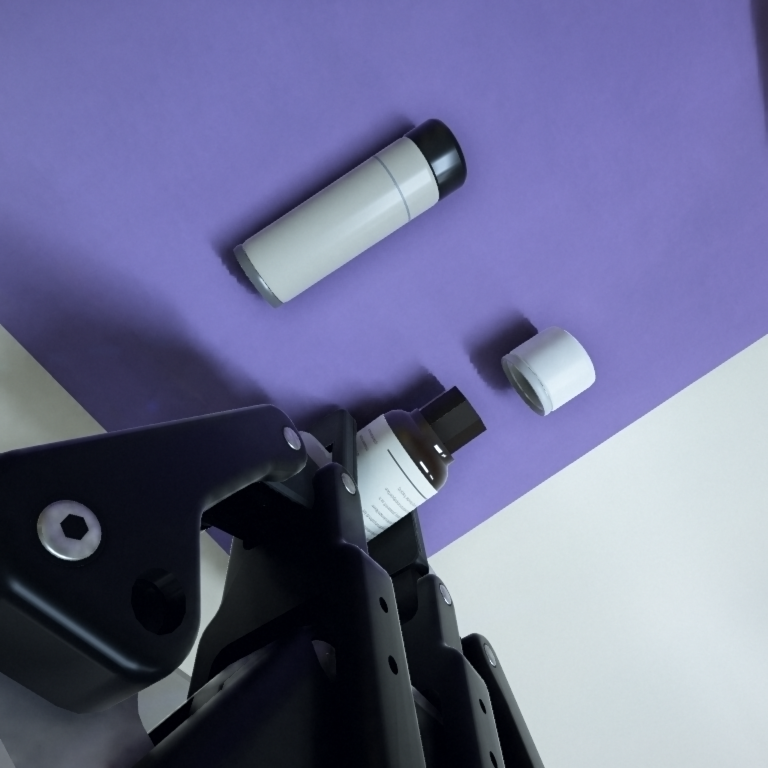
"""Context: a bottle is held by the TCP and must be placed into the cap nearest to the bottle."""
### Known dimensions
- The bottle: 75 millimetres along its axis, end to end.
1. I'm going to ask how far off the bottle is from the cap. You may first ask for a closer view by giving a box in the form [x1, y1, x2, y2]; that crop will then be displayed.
[270, 190, 580, 500]
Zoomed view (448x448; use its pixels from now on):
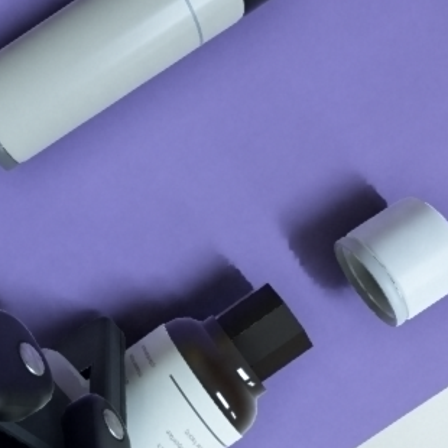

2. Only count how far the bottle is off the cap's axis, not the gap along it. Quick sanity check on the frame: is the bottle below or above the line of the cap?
Above

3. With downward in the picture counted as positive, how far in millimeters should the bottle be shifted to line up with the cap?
+3.7 mm

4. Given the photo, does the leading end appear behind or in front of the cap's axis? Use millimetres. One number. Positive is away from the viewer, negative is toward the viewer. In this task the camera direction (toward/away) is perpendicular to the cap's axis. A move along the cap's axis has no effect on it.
-2.9

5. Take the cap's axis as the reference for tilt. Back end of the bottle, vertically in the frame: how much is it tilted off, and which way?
2°, down

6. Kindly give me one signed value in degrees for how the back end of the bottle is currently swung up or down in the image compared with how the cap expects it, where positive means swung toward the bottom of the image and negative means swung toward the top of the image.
+2°

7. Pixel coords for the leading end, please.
(288, 313)

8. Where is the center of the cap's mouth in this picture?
(364, 284)

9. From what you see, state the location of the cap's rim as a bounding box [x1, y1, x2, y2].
[336, 246, 394, 322]

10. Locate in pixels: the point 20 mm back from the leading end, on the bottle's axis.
(209, 369)

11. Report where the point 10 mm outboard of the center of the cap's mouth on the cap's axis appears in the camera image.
(324, 311)

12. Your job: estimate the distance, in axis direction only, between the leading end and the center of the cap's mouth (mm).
16.7 mm

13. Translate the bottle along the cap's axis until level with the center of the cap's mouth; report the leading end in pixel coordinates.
(356, 268)

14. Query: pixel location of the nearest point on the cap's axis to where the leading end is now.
(297, 328)

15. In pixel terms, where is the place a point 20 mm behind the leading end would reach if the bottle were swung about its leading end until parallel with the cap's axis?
(207, 366)
